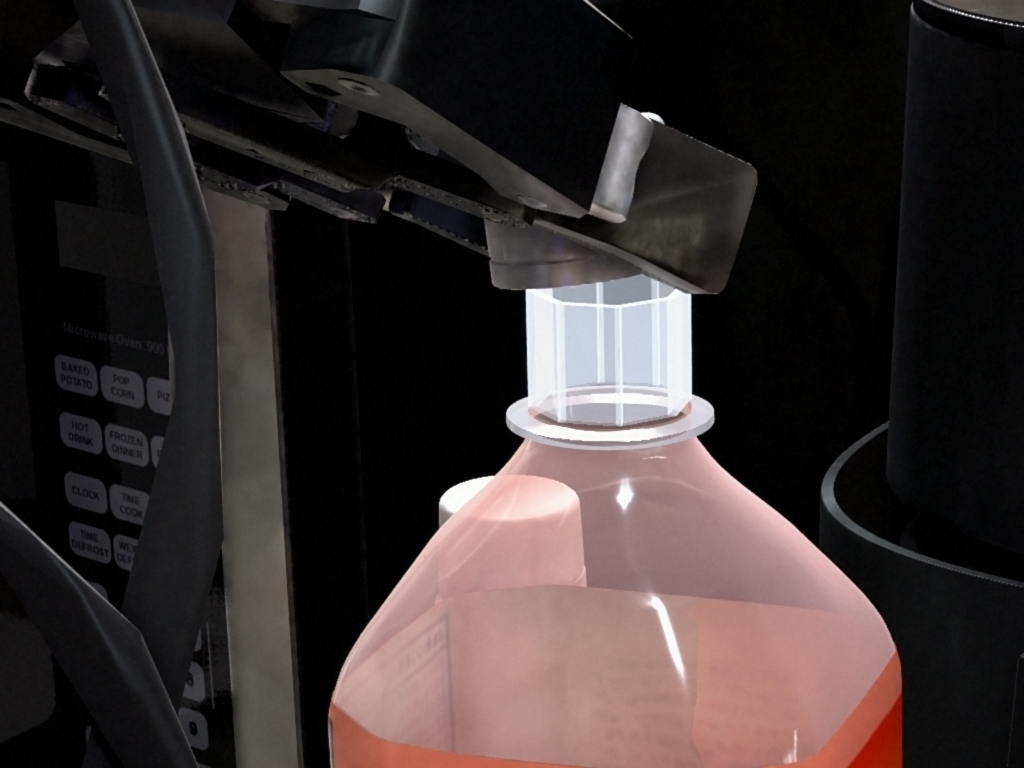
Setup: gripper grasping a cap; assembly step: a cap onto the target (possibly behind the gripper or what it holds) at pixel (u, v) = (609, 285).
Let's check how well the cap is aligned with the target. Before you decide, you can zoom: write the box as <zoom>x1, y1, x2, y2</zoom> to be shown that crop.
<zoom>400, 110, 710, 420</zoom>
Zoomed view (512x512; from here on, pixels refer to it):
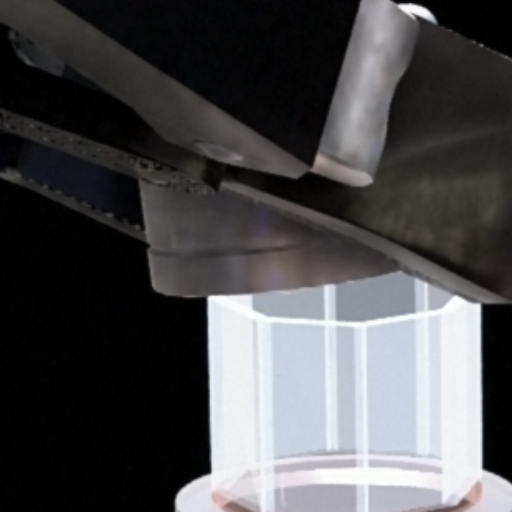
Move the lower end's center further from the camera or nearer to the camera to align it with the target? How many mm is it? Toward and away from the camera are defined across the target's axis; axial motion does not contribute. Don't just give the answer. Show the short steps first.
Lower end at (317, 268), target at (346, 289)
Gap along the axis ≈ 3.0 mm
Pushed straight on, it lands at (317, 298)
Its miss has a component of 7.9 px nearer to the camera
Scale that way ≈ 2.67 px/mm
Offset = 7.9 / 2.67 = 3.0 mm
So: further, 3.0 mm
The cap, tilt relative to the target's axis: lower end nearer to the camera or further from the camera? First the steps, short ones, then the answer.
Lower end at (317, 268)
10 mm back along its center line: (300, 167)
If it were straight, that would be at (314, 168)
The difference has a component of 2.9 px further from the camera
At about 2.45 px/mm, that's 2.9 / 2.45 = 1.2 mm
Its rear end leans asin(1.2 / 10) = 7° that way, so its lower end points nearer to the camera
So: nearer
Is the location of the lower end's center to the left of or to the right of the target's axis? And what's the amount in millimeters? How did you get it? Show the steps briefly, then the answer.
Lower end at (317, 268), target at (346, 289)
Gap along the axis ≈ 3.0 mm
Pushed straight on, it lands at (317, 298)
Its miss has a component of 28.6 px to the left
Scale that way ≈ 10.3 px/mm
Offset = 28.6 / 10.3 = 2.8 mm
So: left, 2.8 mm
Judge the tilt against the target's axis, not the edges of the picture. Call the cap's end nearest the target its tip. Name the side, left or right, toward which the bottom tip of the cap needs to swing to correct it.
left
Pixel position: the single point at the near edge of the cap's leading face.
(314, 292)
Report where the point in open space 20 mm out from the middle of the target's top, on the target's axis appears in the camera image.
(340, 89)
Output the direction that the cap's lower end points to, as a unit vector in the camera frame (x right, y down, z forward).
[0.17, 0.97, 0.16]
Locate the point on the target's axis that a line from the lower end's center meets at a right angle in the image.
(345, 260)
